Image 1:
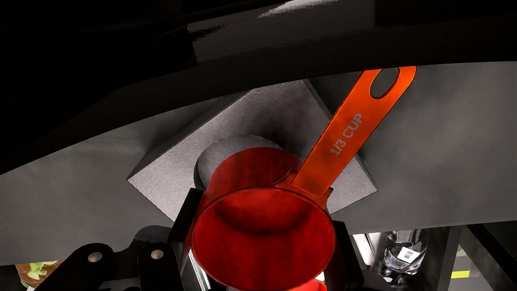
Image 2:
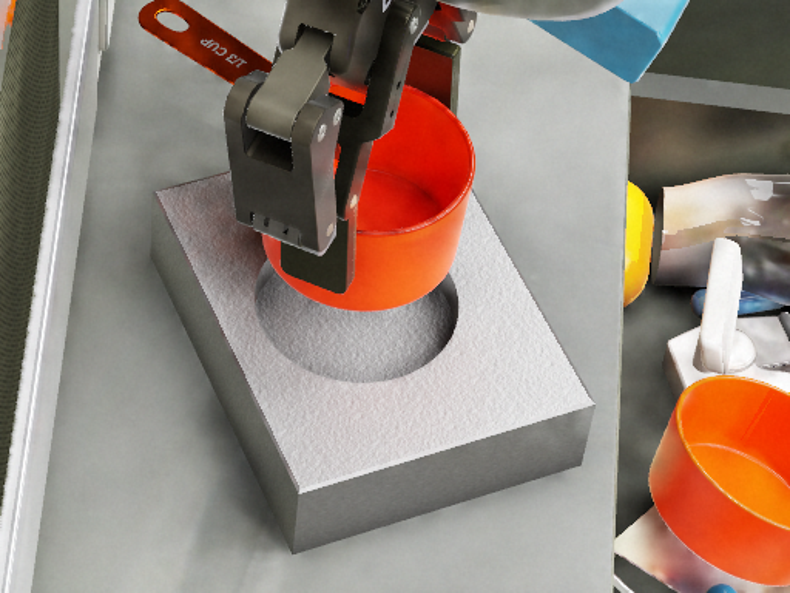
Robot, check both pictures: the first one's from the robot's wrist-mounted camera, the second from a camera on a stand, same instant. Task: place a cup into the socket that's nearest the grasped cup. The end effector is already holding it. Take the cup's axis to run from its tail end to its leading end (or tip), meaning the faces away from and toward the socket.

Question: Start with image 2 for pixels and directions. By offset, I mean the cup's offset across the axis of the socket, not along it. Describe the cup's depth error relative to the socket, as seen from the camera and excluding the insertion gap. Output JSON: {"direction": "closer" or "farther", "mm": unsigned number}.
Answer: {"direction": "farther", "mm": 12}
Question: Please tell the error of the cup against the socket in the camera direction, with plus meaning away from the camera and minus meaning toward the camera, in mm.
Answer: +12 mm
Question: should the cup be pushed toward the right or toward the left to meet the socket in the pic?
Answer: toward the right
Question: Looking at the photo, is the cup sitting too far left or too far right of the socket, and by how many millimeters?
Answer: Too far left, 1 mm
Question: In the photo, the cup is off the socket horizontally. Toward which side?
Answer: The left side
